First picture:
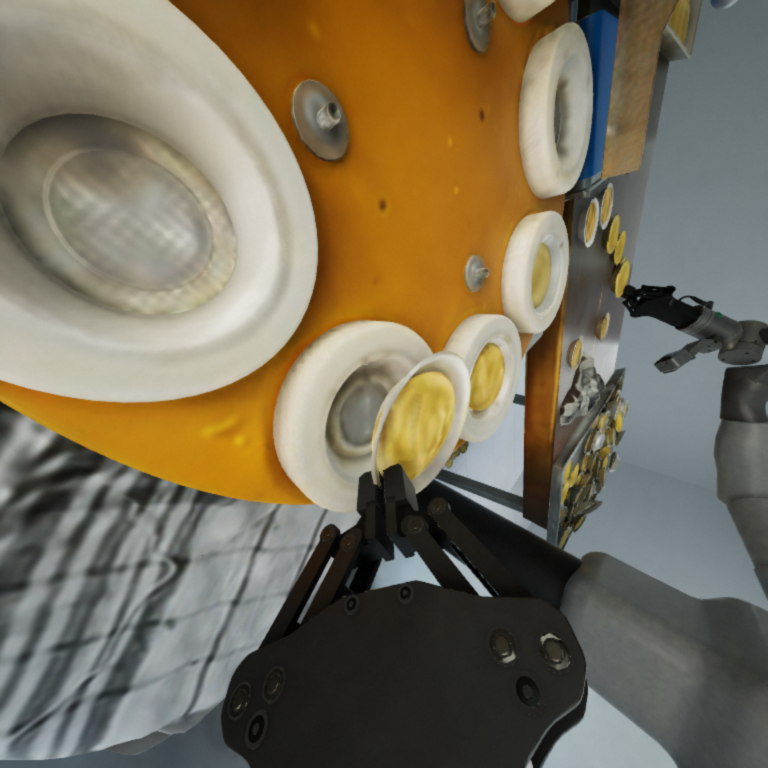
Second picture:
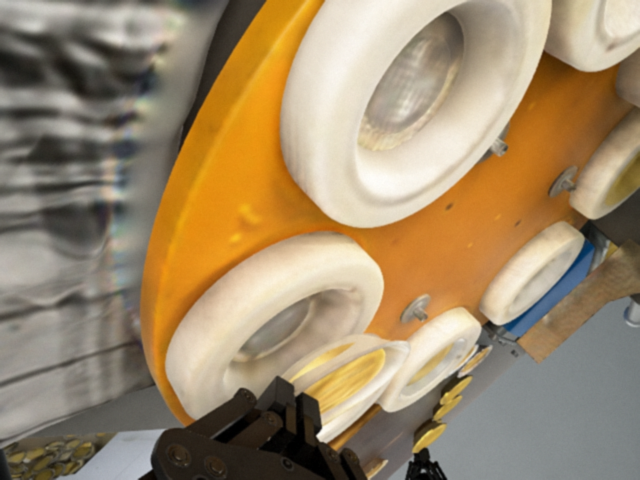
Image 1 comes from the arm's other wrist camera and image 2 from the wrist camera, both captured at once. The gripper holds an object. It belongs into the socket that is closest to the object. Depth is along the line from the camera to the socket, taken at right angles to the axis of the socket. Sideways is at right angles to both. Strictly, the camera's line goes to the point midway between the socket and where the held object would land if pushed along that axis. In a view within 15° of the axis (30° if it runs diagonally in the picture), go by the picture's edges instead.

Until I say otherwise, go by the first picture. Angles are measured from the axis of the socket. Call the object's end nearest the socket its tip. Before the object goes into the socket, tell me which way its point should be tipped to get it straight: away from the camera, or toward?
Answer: Away
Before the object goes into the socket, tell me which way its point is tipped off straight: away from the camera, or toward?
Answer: Toward
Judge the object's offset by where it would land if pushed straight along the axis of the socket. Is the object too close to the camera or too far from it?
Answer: Too far
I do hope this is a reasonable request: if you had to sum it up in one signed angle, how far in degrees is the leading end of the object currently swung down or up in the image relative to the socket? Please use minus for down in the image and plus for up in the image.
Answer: +4°
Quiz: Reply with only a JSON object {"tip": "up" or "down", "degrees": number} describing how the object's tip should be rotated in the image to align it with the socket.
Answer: {"tip": "down", "degrees": 4}
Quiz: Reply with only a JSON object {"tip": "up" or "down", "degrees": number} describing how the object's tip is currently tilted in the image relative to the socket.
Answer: {"tip": "up", "degrees": 4}
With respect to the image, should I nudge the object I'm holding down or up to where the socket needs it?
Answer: down
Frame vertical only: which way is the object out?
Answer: Toward the top
